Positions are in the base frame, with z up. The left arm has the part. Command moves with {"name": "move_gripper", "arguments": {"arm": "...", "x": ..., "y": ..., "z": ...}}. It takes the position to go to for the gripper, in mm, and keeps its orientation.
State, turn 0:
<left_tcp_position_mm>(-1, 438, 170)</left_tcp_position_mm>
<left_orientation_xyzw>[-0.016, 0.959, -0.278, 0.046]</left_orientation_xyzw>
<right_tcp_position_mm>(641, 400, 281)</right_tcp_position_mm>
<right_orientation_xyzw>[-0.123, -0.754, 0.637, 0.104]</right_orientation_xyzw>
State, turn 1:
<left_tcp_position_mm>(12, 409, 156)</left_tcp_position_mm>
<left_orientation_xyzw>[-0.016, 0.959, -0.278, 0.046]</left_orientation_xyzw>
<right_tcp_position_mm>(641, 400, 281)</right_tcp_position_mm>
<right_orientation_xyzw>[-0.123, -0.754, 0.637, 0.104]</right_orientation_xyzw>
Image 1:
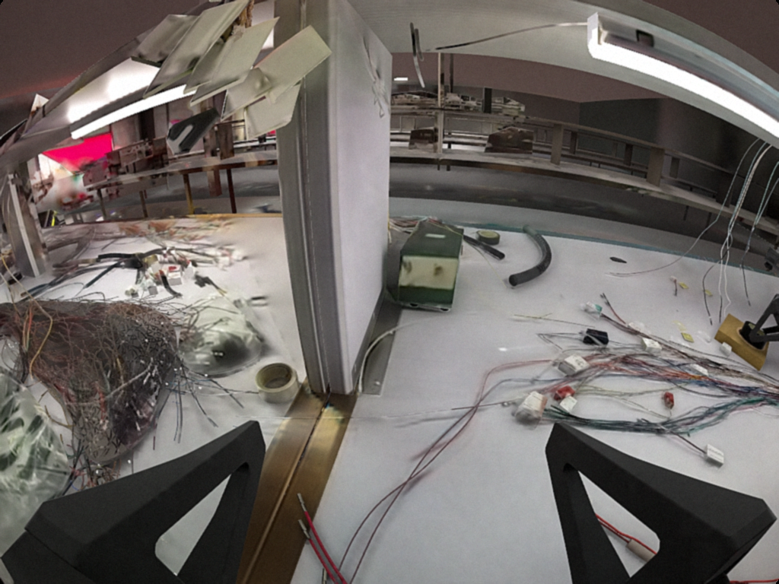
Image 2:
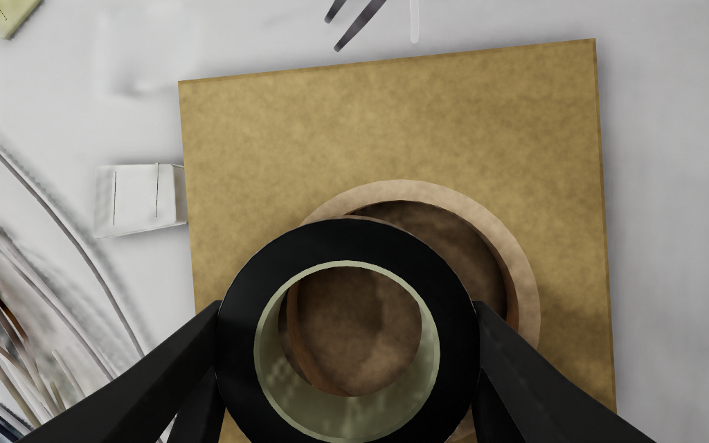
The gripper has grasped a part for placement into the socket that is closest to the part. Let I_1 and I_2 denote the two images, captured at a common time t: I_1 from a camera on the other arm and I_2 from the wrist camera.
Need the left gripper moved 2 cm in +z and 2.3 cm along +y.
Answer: {"name": "move_gripper", "arguments": {"arm": "left", "x": 12, "y": 432, "z": 176}}
